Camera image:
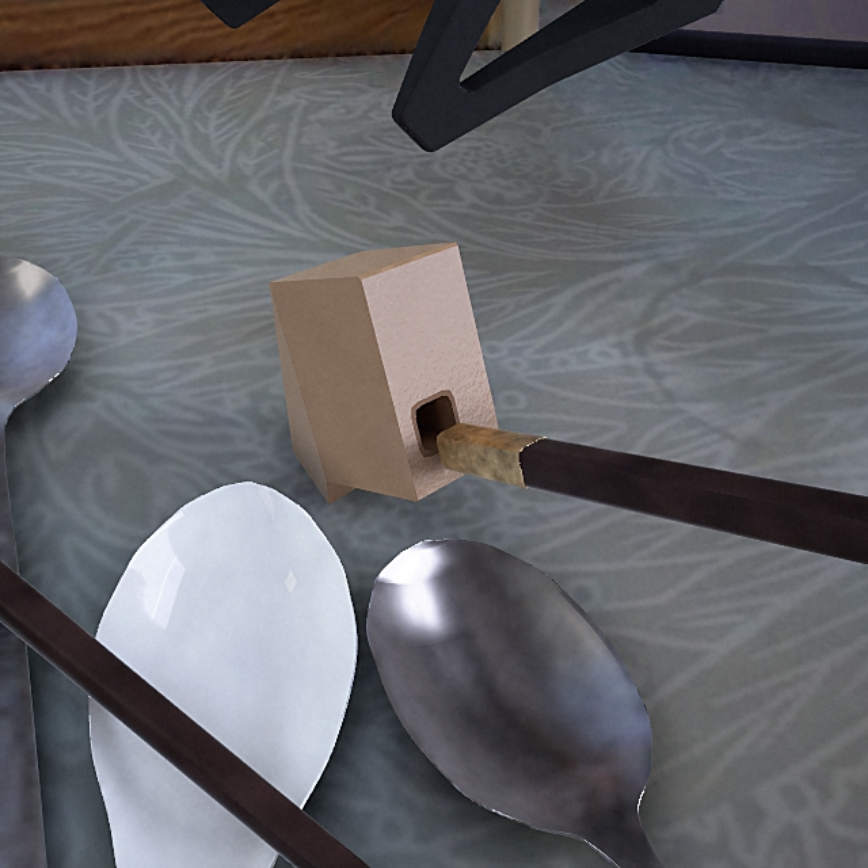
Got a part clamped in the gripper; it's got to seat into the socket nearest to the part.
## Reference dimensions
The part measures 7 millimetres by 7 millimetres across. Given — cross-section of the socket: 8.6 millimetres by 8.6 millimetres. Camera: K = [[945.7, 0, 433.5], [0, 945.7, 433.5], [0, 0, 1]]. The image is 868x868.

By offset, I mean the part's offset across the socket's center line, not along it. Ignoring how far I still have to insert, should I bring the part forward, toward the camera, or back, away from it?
I should bring it forward.
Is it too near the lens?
No
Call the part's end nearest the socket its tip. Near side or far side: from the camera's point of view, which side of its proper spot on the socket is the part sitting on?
Far side
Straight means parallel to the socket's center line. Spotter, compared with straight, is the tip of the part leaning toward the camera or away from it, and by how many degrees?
Away from the camera, 2°
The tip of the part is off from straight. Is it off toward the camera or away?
away
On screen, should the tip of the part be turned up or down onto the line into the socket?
down
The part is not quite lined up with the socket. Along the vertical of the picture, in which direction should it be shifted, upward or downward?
Upward
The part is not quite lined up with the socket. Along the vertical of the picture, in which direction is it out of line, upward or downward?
Downward
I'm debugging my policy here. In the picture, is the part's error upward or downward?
Downward
